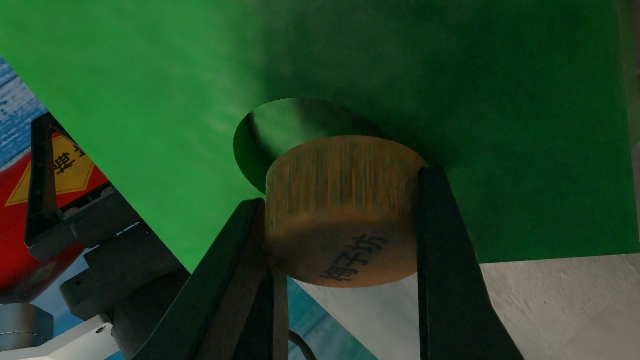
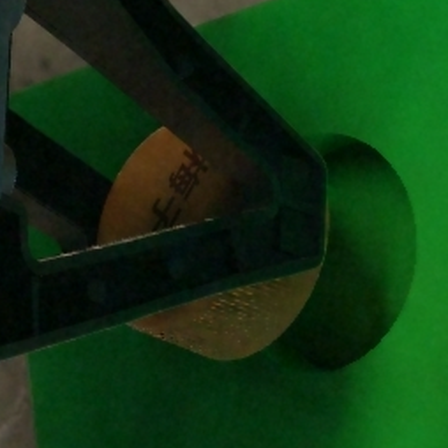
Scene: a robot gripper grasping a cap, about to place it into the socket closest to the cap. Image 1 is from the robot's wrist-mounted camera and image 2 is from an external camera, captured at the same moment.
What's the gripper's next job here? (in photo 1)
Tilt the cap's back end 12° left and 8° closer to the camera, pivoting on its leading end. Move the cap 7.1 mm left and 2.8 mm farther from the camera. Then slide it straight in.
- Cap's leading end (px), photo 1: [348, 182]
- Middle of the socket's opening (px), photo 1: [314, 162]
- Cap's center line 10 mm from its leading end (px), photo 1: [349, 230]
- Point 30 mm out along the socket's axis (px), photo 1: [278, 295]
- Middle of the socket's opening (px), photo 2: [318, 252]
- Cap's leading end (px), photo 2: [249, 252]
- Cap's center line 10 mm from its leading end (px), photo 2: [195, 230]
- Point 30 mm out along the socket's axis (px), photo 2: [172, 228]
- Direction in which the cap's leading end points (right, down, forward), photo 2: [0.66, 0.27, 0.70]
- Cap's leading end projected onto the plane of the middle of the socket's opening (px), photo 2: [273, 256]
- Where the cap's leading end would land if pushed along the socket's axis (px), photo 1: [353, 161]
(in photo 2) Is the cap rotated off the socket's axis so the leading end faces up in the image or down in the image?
Down
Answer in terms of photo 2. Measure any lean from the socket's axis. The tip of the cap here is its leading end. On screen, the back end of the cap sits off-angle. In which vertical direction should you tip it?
Down
